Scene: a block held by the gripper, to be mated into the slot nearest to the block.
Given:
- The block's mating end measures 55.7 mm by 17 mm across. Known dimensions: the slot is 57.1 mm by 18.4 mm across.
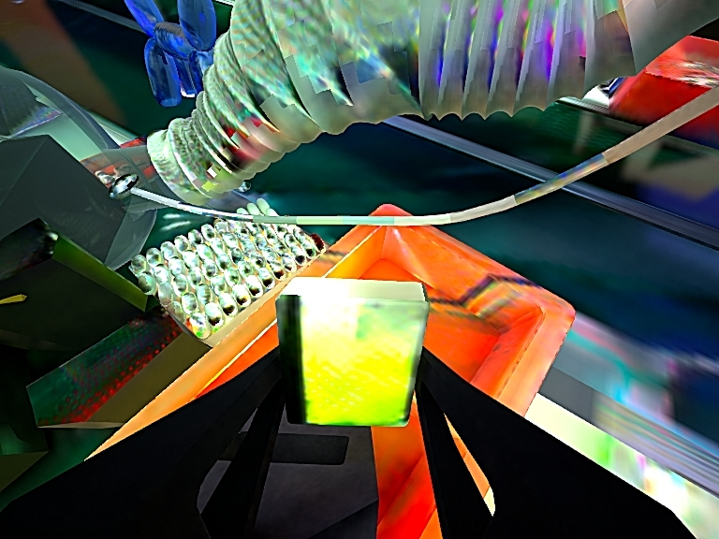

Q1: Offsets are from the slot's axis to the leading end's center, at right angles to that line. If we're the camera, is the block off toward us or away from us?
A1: toward us
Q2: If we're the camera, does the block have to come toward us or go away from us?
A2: away from us
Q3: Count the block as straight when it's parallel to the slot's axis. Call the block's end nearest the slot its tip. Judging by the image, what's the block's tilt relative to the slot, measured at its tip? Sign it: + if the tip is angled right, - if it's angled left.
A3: 3°
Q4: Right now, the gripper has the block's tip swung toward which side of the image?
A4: Right
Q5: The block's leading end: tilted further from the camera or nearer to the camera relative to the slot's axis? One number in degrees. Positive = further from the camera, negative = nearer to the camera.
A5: 22
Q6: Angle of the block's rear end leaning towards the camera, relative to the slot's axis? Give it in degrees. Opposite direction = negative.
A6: 22
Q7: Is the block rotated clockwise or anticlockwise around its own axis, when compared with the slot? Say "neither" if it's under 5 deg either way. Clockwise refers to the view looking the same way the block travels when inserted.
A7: neither
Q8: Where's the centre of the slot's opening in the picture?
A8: (288, 447)
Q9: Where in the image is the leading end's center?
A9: (350, 409)
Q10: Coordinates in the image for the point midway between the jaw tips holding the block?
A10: (352, 354)
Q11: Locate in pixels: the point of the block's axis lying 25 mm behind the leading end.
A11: (353, 369)
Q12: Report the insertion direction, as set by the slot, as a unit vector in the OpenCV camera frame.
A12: [-0.07, 1.00, 0.04]
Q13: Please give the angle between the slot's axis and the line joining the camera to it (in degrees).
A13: 53
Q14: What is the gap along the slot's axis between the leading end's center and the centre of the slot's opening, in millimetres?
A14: 20.1
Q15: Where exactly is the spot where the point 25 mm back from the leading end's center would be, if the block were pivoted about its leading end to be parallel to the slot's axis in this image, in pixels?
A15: (354, 356)
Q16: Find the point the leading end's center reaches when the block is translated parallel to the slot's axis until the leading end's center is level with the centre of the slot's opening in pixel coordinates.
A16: (347, 451)
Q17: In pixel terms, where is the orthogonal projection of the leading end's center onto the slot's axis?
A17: (290, 405)
